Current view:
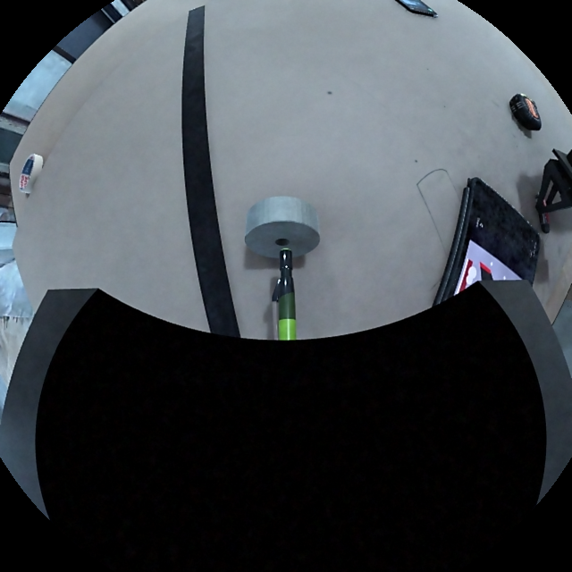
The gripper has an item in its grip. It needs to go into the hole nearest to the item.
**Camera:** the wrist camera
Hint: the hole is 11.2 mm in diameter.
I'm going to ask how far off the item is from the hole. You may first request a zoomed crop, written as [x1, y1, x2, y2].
[250, 200, 350, 300]
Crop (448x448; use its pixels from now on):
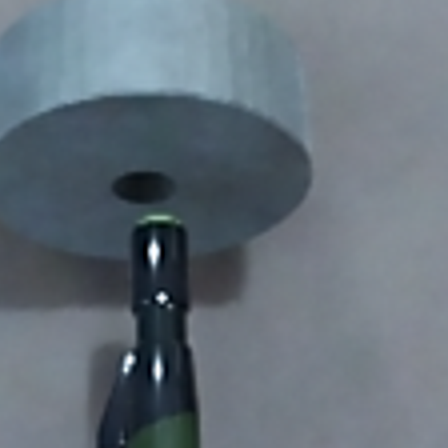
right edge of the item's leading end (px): [183, 223]
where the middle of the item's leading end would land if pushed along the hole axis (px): [158, 187]
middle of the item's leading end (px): [158, 223]
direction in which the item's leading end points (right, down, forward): [-0.02, -0.95, 0.32]
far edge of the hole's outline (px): [144, 203]
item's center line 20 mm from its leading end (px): [161, 336]
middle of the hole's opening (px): [144, 187]
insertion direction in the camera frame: [-0.02, -0.95, 0.32]

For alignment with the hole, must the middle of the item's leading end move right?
no

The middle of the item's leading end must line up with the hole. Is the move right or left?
left
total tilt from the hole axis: 0 deg
